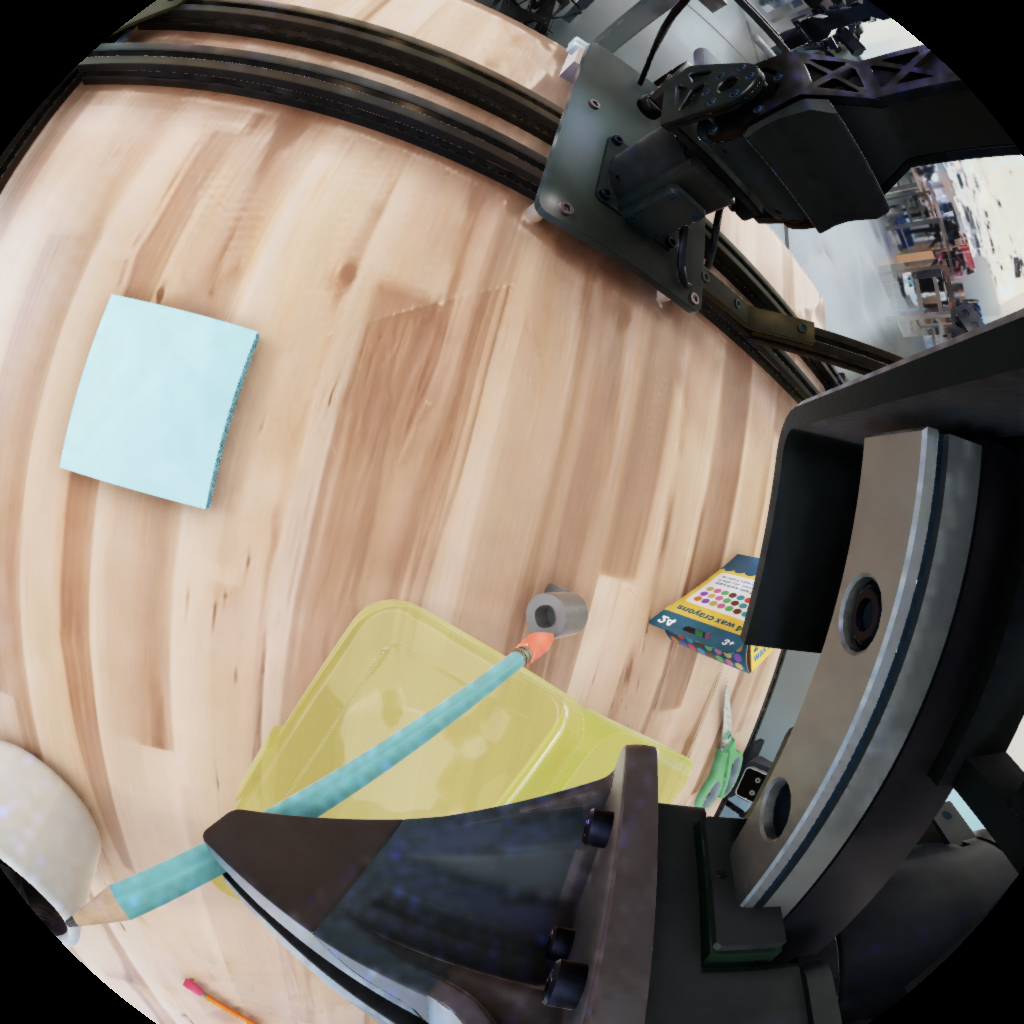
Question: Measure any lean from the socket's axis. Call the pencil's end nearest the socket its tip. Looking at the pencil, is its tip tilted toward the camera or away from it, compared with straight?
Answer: away
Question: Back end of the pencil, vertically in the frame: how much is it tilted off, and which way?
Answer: 13°, down
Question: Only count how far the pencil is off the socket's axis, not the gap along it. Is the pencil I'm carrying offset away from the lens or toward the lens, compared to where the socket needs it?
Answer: It's offset toward the lens.
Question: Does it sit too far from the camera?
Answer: No.
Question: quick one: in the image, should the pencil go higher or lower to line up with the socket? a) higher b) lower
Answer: a
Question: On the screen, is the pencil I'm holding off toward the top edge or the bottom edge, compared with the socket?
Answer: bottom
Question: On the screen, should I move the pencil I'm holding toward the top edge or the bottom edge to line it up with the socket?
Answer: top
